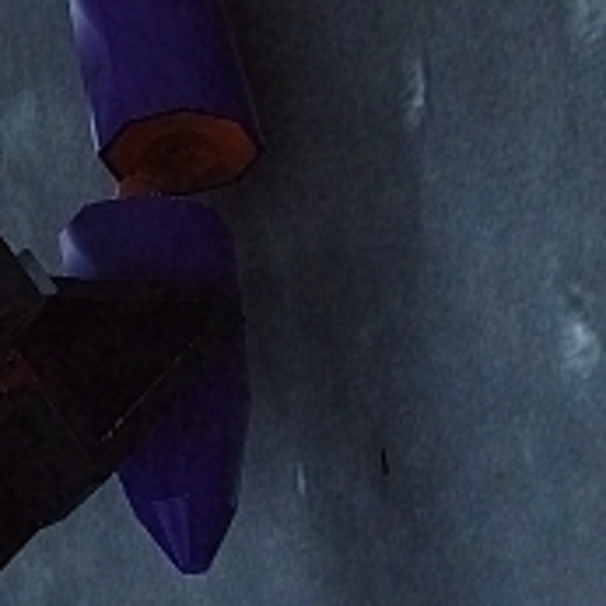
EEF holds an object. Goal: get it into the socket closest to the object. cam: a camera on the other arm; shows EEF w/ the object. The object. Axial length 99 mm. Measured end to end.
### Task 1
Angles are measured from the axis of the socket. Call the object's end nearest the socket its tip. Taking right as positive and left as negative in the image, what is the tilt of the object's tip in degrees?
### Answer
5°
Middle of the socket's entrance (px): [183, 152]
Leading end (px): [140, 178]
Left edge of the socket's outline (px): [144, 157]
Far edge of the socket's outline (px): [187, 172]
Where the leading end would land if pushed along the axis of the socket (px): [137, 166]
